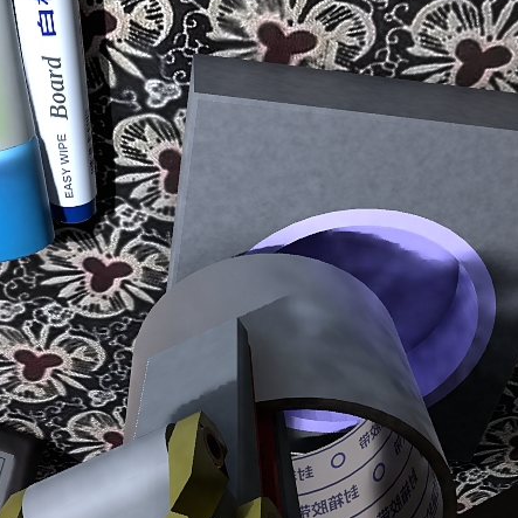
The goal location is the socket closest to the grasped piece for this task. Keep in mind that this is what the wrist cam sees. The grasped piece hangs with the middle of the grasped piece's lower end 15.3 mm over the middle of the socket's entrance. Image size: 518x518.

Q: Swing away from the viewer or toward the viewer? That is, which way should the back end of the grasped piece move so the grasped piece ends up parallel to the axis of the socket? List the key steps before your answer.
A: Leading end at (267, 369)
10 mm back along its center line: (270, 390)
If it were straight, that would be at (270, 393)
The difference has a component of 2.3 px toward the viewer
At about 2.52 px/mm, that's 2.3 / 2.52 = 0.9 mm
Its back end leans asin(0.9 / 10) = 5° that way, so its leading end points away from the viewer
Final answer: away
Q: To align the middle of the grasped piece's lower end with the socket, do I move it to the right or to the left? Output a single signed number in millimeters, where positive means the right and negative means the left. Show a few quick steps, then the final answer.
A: Leading end at (267, 369), socket at (350, 333)
Gap along the axis ≈ 15.3 mm
Pushed straight in, it lands at (263, 335)
Its miss has a component of 85.5 px to the left
Scale that way ≈ 3.23 px/mm
Offset = 85.5 / 3.23 = 26.5 mm
Final answer: +26.5
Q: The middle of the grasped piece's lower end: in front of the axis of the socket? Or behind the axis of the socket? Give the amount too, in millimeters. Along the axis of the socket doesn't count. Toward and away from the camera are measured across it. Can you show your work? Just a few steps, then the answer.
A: Leading end at (267, 369), socket at (350, 333)
Gap along the axis ≈ 15.3 mm
Pushed straight in, it lands at (263, 335)
Its miss has a component of 13.2 px toward the viewer
Scale that way ≈ 2.43 px/mm
Offset = 13.2 / 2.43 = 5.4 mm
Final answer: 5.4 mm in front
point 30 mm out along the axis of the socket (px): (367, 402)
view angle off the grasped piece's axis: 38°
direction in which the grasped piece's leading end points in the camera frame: [-0.06, -0.54, 0.84]
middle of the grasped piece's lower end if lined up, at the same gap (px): (358, 366)
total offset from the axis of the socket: 27.0 mm
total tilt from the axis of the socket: 5°
